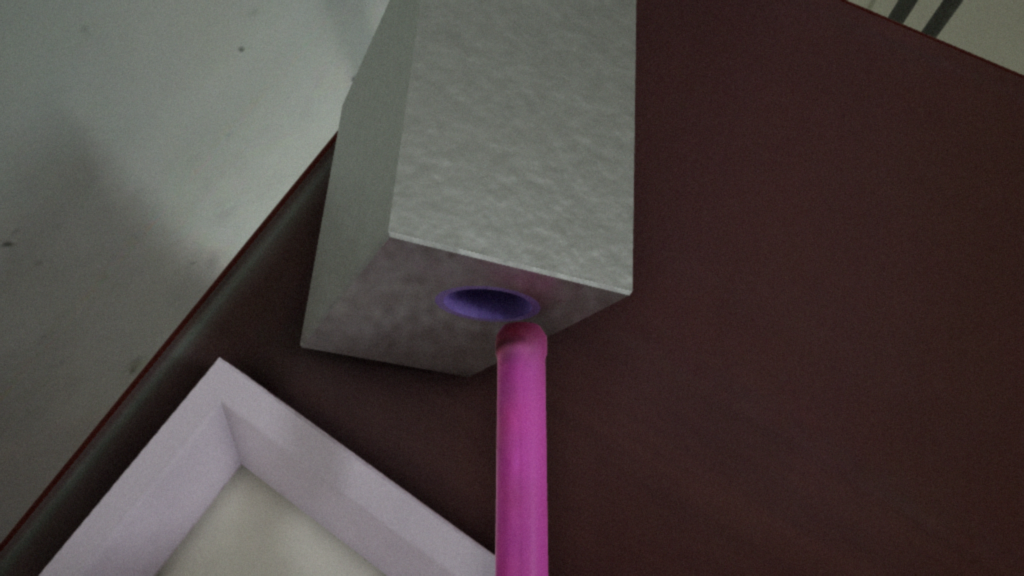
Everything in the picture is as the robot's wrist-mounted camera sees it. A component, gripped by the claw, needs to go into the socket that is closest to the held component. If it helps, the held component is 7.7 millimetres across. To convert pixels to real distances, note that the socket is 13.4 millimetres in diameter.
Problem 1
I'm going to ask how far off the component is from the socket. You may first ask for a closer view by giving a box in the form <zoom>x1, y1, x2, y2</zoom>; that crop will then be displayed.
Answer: <zoom>360, 240, 660, 540</zoom>
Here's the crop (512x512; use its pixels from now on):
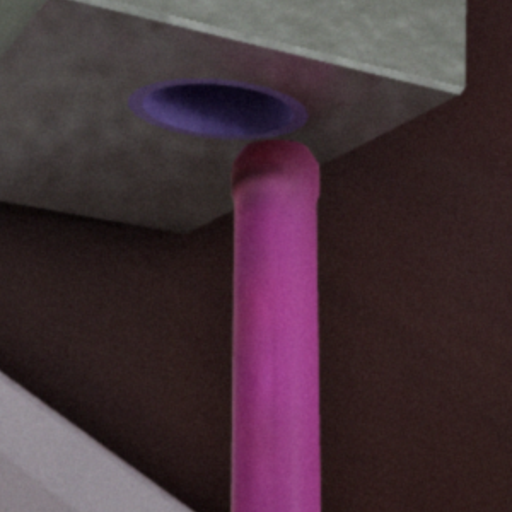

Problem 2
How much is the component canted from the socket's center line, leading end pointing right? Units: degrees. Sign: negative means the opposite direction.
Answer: -4

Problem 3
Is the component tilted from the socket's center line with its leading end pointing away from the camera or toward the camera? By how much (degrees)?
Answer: 0°

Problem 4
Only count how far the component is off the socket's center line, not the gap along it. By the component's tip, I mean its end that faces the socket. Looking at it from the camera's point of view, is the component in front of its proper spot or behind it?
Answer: behind

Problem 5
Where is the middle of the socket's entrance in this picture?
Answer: (218, 110)

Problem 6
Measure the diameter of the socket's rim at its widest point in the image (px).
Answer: 151 px

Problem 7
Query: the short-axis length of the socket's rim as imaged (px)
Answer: 50 px

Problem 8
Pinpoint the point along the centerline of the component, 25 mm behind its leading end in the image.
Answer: (275, 440)

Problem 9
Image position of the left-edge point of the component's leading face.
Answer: (231, 149)

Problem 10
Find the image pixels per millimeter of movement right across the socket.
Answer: 11.2

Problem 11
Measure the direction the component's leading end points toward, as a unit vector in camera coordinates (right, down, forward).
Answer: [0.00, -0.93, 0.36]

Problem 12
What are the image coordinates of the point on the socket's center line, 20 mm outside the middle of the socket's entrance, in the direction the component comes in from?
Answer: (198, 335)

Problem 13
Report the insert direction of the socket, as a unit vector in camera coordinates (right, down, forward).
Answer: [0.07, -0.93, 0.35]

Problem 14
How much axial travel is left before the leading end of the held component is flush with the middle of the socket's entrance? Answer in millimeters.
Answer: 3.0 mm

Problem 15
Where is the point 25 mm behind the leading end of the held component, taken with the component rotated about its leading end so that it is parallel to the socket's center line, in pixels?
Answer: (255, 440)

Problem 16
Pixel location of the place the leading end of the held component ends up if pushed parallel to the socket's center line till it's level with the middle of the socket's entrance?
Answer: (277, 118)
